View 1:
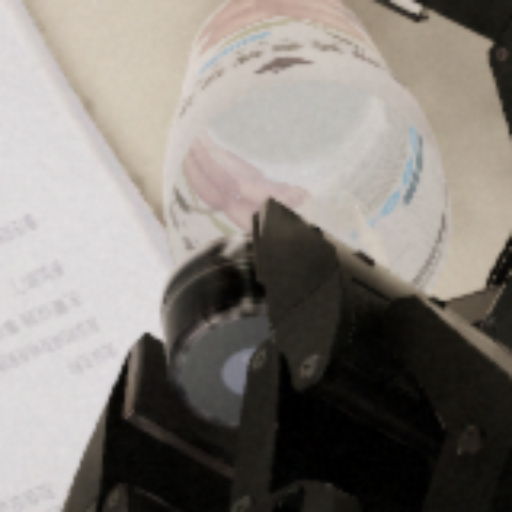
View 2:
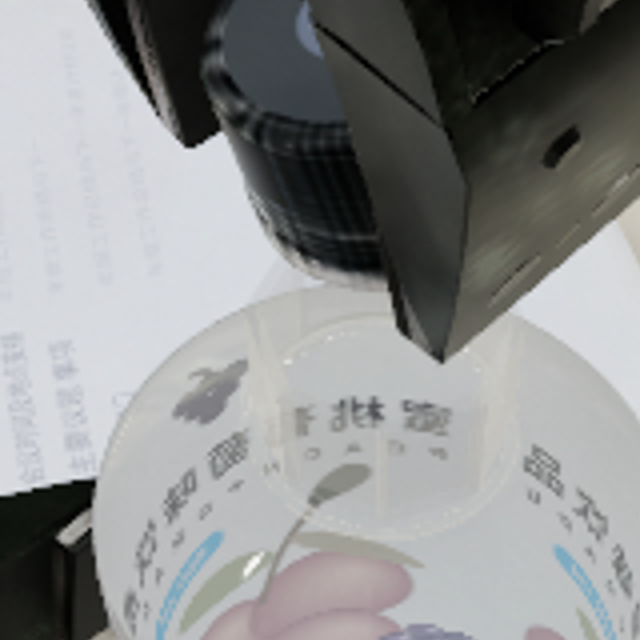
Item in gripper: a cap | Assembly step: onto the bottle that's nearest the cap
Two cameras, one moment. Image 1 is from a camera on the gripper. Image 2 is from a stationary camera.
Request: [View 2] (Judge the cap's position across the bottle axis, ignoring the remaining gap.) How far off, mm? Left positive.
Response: -2 mm
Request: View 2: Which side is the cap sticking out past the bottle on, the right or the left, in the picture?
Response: right
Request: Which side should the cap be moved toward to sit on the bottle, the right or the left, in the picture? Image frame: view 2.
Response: left
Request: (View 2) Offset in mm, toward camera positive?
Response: -14 mm
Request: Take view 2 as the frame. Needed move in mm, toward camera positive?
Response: 14 mm
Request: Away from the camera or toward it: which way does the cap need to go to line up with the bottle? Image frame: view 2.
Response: toward
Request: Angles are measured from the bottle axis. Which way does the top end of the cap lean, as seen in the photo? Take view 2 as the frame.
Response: Left
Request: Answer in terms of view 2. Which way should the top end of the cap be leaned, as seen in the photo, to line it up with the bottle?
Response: Right
